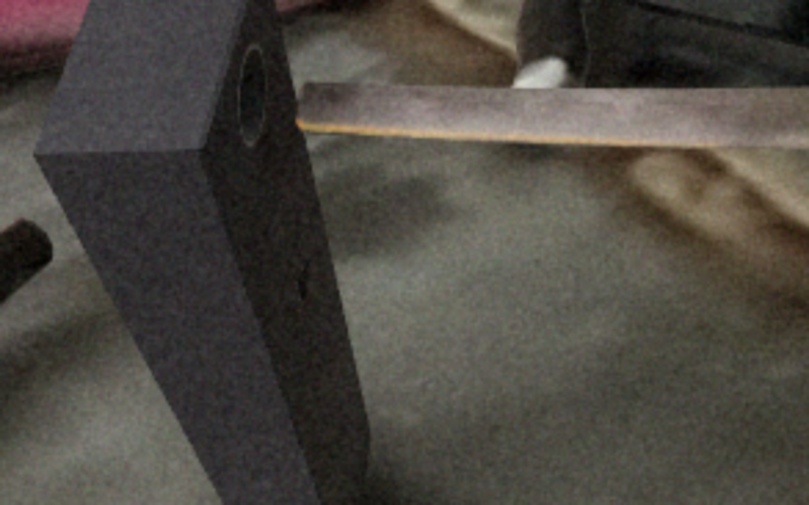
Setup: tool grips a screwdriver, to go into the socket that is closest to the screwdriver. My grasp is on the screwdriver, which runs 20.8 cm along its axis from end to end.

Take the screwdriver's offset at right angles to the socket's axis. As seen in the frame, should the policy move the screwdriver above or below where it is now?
Above

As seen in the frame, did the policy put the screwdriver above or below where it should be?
Below

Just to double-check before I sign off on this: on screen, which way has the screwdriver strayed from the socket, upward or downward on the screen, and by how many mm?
Downward, 1.2 mm

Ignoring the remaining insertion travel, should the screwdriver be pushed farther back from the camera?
No.

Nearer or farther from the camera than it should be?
farther

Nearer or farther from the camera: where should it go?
nearer

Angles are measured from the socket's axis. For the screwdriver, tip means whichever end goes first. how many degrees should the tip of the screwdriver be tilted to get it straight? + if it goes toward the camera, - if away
-10°

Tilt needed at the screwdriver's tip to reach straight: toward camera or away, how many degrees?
Away, 10°

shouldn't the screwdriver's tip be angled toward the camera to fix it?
no

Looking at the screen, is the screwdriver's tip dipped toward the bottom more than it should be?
No

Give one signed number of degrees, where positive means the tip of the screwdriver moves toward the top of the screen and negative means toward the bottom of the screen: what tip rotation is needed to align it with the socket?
-5

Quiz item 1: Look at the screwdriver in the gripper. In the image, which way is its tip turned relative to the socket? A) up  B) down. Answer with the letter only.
A
